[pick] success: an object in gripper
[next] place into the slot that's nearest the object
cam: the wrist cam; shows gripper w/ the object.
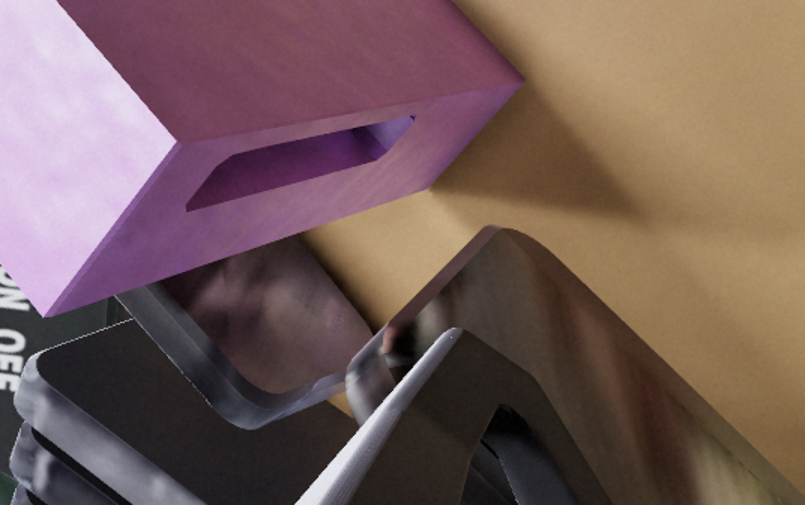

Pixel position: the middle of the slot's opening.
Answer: (314,157)
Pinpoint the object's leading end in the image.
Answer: (423,286)
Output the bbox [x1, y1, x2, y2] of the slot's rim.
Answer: [177, 113, 421, 214]
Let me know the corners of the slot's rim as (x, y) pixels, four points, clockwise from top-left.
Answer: (225,154), (421,113), (380,160), (177,214)
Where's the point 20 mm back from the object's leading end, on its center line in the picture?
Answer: (522,383)
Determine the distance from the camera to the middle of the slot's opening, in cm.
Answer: 20.1 cm
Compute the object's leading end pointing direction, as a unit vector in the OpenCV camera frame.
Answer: [-0.72, -0.70, 0.01]
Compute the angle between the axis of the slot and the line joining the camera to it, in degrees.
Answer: 73
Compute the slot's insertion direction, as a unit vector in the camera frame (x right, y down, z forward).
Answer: [-0.66, -0.73, 0.17]
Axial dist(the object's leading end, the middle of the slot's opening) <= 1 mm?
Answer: no
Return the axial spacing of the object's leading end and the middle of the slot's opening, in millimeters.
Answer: 33.0
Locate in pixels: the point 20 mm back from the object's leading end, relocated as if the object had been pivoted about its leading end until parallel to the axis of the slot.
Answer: (515,391)
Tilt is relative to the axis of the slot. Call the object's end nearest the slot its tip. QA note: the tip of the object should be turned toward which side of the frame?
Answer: Right
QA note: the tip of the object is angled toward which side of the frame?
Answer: Left
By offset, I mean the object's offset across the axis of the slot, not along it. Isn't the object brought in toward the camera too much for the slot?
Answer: Yes
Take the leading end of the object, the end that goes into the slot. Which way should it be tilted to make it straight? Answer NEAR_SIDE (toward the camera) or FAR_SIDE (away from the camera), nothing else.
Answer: FAR_SIDE
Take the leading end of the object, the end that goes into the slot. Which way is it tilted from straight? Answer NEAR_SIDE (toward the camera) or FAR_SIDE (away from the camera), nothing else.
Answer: NEAR_SIDE
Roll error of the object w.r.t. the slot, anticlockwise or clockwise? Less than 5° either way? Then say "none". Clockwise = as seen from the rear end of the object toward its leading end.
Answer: none
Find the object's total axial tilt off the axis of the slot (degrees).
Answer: 10
